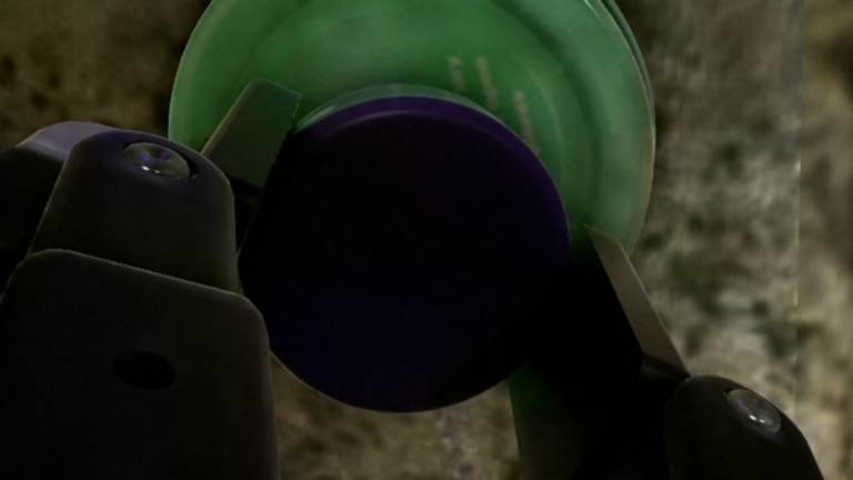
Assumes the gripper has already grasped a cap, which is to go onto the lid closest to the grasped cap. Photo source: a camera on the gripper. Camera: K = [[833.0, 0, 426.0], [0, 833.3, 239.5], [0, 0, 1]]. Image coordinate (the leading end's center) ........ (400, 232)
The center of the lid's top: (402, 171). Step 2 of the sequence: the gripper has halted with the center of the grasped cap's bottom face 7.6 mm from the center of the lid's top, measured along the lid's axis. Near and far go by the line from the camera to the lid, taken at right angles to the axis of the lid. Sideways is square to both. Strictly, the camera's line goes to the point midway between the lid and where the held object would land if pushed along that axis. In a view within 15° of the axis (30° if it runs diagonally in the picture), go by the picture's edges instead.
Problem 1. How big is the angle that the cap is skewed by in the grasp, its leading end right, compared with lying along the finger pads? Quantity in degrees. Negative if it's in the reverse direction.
-2

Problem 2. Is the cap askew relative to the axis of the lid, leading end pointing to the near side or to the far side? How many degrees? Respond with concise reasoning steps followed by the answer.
Leading end at (400, 232)
10 mm back along its center line: (405, 256)
If it were straight, that would be at (388, 260)
The difference has a component of 10.1 px to the near side
At about 7.42 px/mm, that's 10.1 / 7.42 = 1.4 mm
Its back end leans asin(1.4 / 10) = 8° that way, so its leading end points to the far side
So: 8° to the far side

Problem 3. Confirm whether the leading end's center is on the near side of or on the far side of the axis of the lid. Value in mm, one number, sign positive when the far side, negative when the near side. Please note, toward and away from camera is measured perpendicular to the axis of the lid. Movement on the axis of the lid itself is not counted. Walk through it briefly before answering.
Leading end at (400, 232), lid at (402, 171)
Gap along the axis ≈ 7.6 mm
Pushed straight on, it lands at (407, 214)
Its miss has a component of 37.3 px to the far side
Scale that way ≈ 6.66 px/mm
Offset = 37.3 / 6.66 = 5.6 mm
So: 5.6

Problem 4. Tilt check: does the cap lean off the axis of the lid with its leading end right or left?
left

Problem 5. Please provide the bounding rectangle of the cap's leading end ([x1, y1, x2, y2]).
[250, 83, 545, 366]

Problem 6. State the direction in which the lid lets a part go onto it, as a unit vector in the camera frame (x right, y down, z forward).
[0.11, -0.36, 0.93]

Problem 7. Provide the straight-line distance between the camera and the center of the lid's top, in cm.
11.8 cm

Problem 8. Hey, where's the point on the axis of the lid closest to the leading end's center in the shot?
(394, 187)
